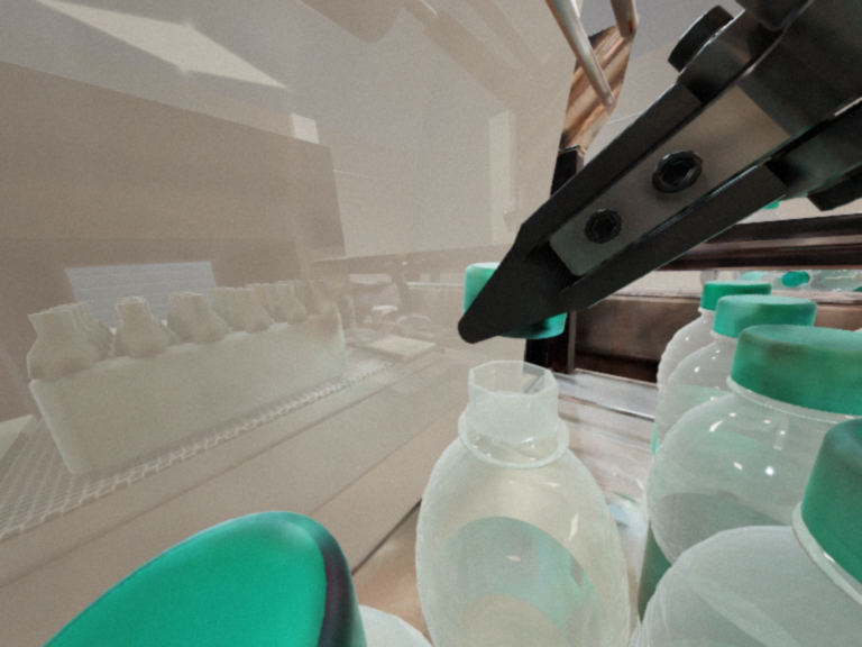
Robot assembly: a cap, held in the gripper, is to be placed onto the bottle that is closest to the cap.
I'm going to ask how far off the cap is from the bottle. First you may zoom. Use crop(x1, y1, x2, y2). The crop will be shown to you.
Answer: crop(420, 270, 610, 460)
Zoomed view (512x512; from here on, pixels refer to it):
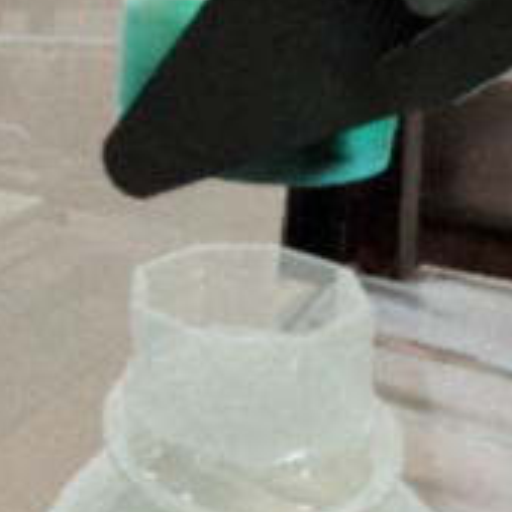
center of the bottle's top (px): [243, 286]
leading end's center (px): [245, 142]
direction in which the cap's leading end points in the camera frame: [-0.02, 0.95, 0.30]
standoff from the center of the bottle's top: 13 mm
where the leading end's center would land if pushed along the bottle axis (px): [245, 243]
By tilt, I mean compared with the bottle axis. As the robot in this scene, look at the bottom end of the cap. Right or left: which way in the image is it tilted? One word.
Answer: left
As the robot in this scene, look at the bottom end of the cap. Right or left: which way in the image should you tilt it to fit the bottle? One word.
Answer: right
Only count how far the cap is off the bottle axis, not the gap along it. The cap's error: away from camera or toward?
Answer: Away from the camera.
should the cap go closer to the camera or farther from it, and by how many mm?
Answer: closer to the camera, 12 mm
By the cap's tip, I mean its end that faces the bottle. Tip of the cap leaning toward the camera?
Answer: No
